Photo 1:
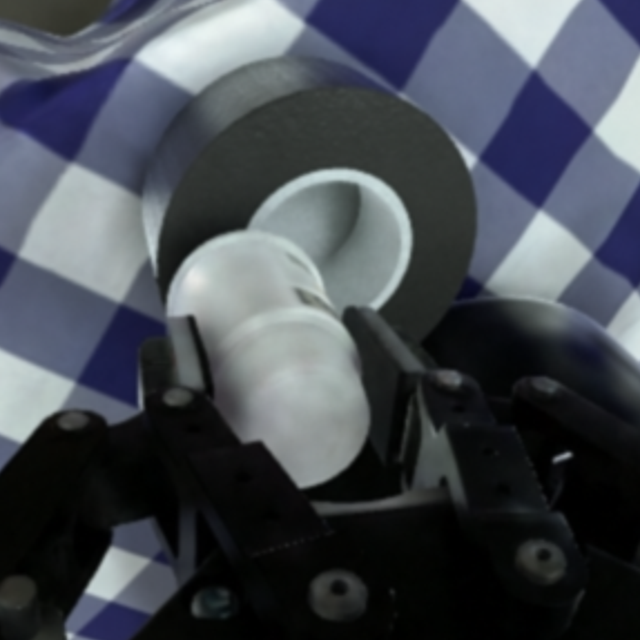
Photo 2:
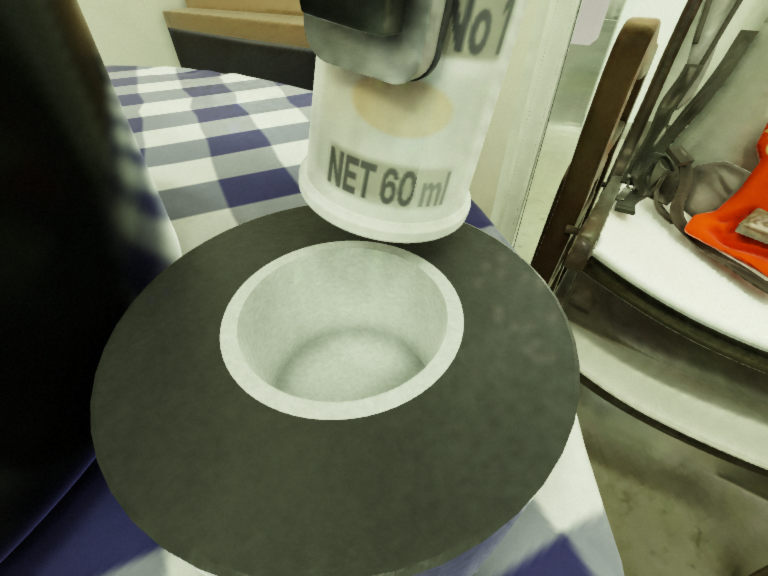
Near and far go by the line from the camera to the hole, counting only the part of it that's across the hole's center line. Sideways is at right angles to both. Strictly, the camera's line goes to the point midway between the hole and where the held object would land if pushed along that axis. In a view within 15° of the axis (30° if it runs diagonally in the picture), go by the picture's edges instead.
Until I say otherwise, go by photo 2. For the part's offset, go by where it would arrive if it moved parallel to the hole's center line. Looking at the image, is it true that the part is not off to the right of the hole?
No

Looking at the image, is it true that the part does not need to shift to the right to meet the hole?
Yes

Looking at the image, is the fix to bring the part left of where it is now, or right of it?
The fix is to bring it left.

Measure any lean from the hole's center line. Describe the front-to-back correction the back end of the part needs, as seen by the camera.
Leaning away from the camera

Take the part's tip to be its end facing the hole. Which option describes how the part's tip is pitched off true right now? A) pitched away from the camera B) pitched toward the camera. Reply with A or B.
A

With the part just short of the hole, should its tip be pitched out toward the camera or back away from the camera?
Out toward the camera

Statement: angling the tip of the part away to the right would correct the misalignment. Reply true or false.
true

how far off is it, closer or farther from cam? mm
farther, 27.6 mm

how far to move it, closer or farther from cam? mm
closer, 27.6 mm

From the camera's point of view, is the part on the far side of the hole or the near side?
The far side
